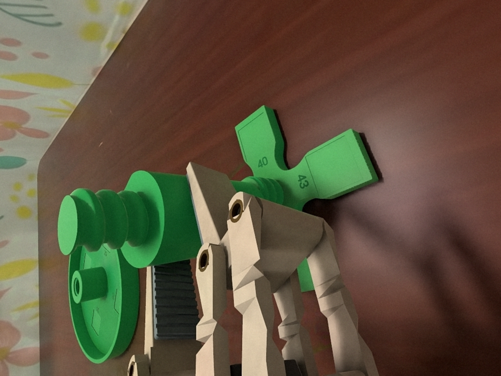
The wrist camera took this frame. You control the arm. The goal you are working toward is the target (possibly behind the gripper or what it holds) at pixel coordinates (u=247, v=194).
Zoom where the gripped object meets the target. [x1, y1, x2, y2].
[130, 150, 300, 320]
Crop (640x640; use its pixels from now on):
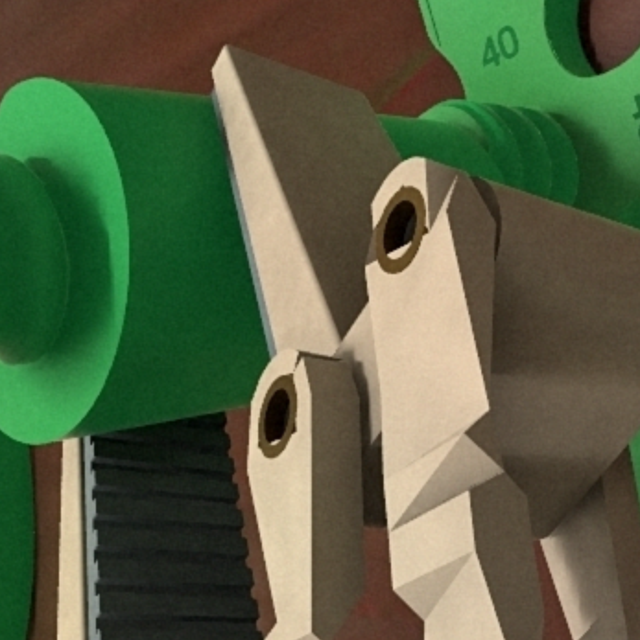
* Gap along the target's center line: 3 mm
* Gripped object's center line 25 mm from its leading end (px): (303, 248)
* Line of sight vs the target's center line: 42 deg
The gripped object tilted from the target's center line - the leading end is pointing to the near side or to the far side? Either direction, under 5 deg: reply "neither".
neither
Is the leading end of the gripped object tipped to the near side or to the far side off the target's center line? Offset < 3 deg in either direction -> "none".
none
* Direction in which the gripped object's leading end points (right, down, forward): [0.64, 0.05, 0.76]
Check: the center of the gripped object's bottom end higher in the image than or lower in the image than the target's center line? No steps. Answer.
Lower
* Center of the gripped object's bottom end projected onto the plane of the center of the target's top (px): (429, 244)
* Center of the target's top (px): (440, 169)
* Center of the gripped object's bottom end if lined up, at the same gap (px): (428, 168)
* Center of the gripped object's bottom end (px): (417, 244)
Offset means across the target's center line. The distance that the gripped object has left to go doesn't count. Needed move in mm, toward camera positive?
3 mm
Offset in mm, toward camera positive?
-3 mm
